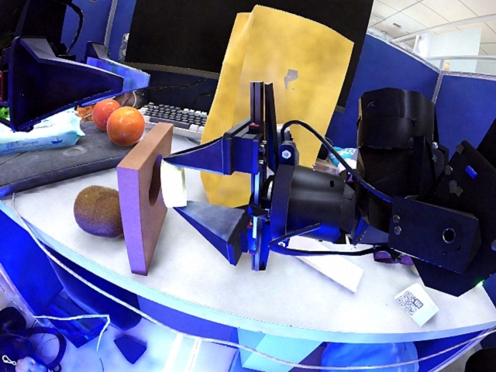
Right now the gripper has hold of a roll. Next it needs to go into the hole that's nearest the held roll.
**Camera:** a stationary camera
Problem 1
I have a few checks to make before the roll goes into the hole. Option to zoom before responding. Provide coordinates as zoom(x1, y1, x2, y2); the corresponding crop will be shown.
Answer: zoom(120, 130, 220, 230)
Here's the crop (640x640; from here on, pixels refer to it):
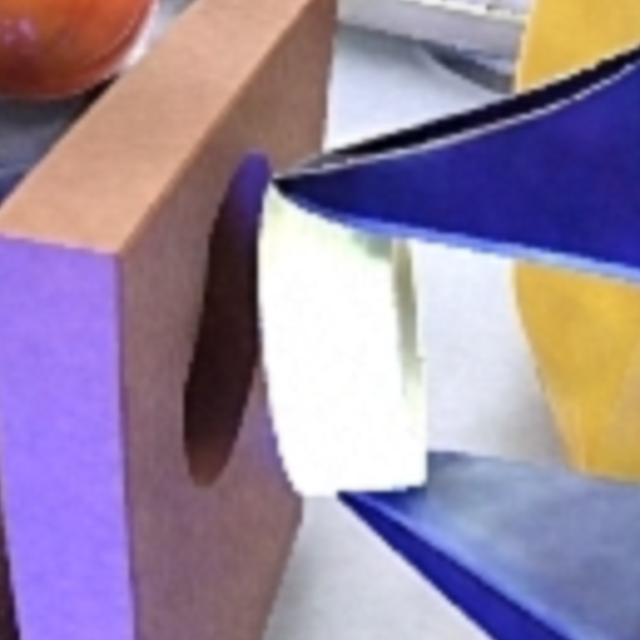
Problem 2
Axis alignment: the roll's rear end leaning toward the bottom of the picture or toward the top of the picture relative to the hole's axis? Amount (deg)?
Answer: up, 14.2°
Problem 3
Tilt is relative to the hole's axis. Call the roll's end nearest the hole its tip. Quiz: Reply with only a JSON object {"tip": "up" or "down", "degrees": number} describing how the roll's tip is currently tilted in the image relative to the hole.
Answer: {"tip": "down", "degrees": 14.2}
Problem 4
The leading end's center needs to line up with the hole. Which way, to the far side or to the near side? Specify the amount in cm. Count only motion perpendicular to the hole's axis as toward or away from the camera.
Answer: Hard to tell from this view: probably between 0.70 cm to the near side and 0.80 cm to the far side. I'd look again from closer, or from another side.
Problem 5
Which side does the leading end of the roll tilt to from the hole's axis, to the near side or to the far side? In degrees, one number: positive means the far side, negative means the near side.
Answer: -0.7
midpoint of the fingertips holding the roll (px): (310, 338)
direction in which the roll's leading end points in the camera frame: [-0.98, 0.09, -0.20]
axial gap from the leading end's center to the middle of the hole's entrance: 0.88 cm
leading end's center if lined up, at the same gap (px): (289, 329)
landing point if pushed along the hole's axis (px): (230, 324)
